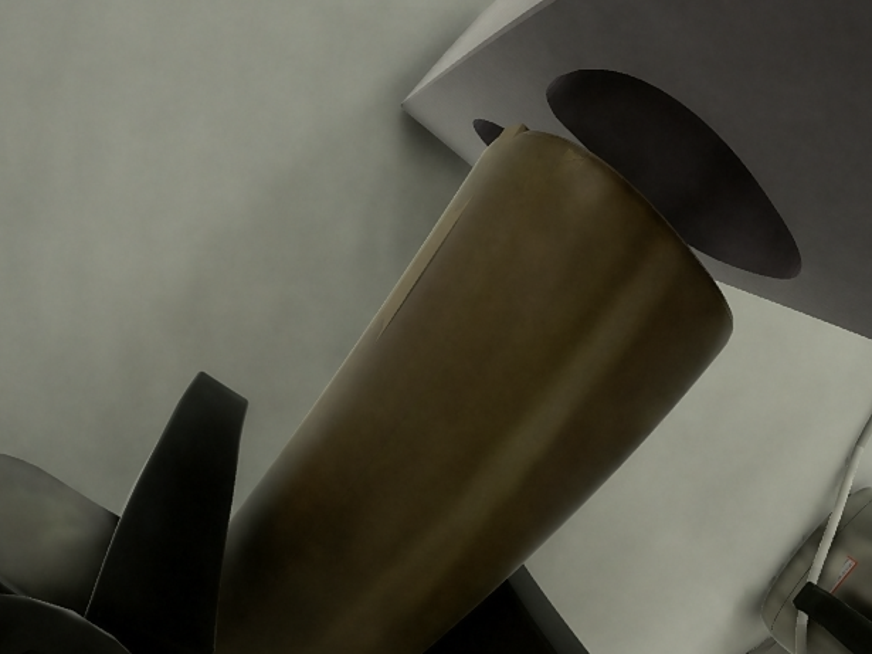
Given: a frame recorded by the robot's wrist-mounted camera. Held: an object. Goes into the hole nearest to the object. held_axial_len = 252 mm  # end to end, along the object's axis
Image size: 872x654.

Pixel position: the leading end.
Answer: [620, 231]
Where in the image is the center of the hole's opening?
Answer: [673, 185]
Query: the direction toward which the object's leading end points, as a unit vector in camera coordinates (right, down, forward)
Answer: [0.63, -0.77, 0.14]
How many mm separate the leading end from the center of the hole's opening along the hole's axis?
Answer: 8.1 mm
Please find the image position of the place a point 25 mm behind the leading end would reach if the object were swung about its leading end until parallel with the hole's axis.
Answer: [483, 412]
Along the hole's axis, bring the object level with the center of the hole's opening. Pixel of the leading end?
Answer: [660, 175]
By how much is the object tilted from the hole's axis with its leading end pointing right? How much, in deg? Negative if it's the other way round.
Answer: 1
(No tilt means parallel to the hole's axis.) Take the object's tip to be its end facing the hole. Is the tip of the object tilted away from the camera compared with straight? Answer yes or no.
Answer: yes
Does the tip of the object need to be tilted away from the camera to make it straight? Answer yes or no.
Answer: no
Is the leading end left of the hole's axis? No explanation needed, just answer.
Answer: Yes
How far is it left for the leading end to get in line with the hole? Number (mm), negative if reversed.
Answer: -1.9
